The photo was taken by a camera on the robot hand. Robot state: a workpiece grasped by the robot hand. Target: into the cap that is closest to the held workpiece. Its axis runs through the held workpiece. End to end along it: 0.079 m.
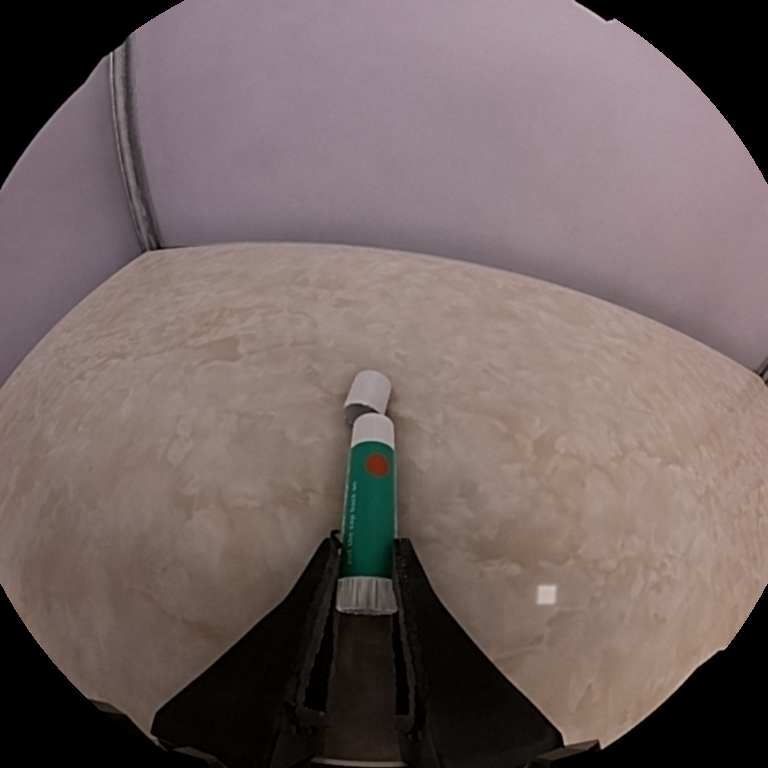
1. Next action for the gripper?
Swing the workpiece's tail end 10° to the left and 9° away from the viewer, pivoting on its leading end. Move the workpiece 0.65 cm to the left and 0.29 cm away from the viewer. Then guide it straight in.
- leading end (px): [373, 426]
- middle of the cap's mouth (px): [362, 416]
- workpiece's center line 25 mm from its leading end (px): [371, 473]
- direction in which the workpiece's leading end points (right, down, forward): [0.01, -0.64, 0.77]
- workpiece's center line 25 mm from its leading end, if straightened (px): [359, 475]
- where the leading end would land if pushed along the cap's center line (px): [376, 417]
